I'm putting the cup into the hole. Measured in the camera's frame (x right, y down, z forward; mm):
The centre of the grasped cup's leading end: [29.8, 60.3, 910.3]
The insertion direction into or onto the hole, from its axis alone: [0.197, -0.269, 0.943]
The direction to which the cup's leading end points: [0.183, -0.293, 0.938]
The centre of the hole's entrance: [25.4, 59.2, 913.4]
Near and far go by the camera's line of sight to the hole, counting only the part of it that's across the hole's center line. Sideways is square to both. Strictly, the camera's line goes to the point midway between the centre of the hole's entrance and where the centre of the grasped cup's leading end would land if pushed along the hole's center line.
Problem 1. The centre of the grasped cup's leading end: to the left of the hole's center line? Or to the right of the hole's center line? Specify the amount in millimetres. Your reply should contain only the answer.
right, 4.6 mm
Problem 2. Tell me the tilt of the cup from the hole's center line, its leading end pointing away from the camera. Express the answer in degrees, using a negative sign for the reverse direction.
-0.9
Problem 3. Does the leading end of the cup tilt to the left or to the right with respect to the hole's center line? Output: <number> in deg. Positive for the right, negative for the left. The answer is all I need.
-1.3
